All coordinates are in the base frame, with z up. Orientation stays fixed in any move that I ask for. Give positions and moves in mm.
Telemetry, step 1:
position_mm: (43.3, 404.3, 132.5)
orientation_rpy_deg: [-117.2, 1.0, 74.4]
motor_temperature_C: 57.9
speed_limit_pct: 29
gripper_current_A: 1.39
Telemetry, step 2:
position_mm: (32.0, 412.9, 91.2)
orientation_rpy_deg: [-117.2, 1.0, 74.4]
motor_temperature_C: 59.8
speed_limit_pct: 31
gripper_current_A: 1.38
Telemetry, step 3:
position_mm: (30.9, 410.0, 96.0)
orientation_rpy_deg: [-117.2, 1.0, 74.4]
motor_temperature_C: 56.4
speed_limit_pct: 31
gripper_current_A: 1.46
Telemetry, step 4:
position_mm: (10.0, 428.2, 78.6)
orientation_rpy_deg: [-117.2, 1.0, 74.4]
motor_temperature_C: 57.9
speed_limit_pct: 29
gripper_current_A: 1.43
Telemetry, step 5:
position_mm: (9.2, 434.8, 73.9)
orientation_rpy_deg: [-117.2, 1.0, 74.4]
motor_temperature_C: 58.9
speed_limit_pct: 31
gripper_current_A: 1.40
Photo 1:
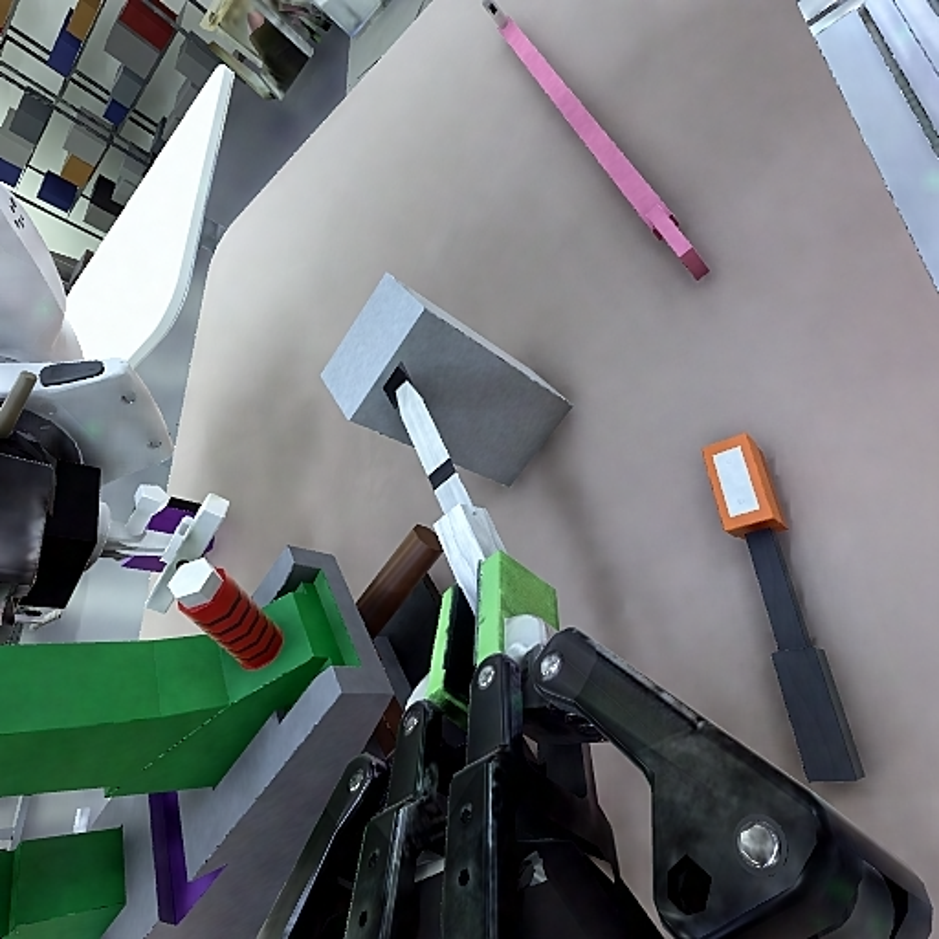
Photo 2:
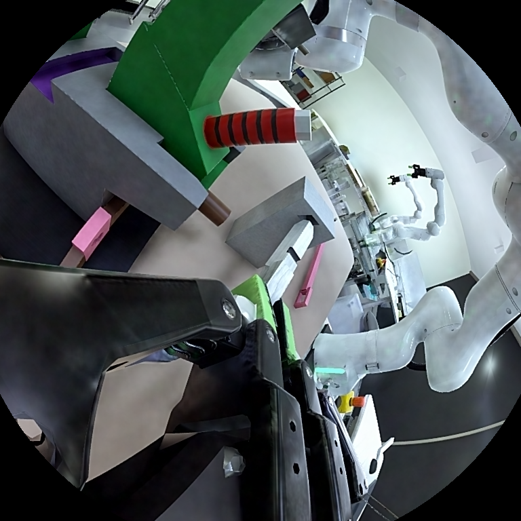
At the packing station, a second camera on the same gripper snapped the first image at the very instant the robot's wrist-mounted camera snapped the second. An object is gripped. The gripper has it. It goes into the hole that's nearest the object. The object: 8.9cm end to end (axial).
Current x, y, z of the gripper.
(9.2, 434.8, 73.9)
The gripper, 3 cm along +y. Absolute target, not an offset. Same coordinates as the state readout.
(9.2, 464.8, 73.9)
